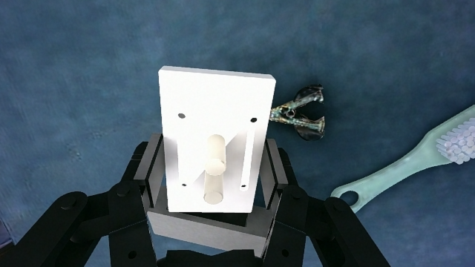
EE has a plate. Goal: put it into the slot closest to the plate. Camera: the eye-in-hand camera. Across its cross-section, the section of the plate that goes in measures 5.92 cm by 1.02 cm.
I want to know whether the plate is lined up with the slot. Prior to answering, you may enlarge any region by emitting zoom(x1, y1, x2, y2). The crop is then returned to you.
zoom(90, 30, 310, 250)
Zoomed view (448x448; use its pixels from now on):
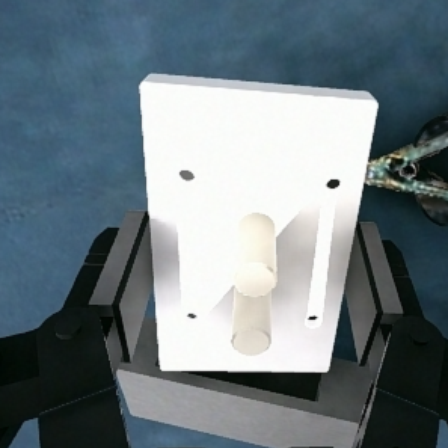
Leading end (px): x=246, y=360
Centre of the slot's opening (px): x=239, y=368
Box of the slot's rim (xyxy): [154, 337, 322, 402]
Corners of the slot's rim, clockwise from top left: x=167, y=337, x=322, y=371, x=318, y=402, x=154, y=365
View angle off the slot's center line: 29°
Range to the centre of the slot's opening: 17.5 cm
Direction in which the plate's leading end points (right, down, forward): [-0.10, 0.87, 0.48]
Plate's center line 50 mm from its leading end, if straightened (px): x=249, y=270
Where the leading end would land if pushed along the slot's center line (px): x=246, y=368
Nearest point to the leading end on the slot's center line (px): x=239, y=360

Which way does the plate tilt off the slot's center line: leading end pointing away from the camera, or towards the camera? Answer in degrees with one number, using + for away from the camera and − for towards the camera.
-13

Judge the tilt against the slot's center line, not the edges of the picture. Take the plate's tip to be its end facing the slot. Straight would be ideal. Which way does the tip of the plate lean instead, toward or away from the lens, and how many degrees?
Toward the lens, 13°

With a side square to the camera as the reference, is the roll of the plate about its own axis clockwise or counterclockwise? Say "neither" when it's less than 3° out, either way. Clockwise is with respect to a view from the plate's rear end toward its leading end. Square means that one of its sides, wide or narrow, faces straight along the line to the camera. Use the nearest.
neither

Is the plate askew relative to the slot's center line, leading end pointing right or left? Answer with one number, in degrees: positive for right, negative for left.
-1

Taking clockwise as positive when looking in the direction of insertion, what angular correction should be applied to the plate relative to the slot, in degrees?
13°

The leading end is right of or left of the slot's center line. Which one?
Right

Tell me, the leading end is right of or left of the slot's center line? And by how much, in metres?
Right, 0.002 m
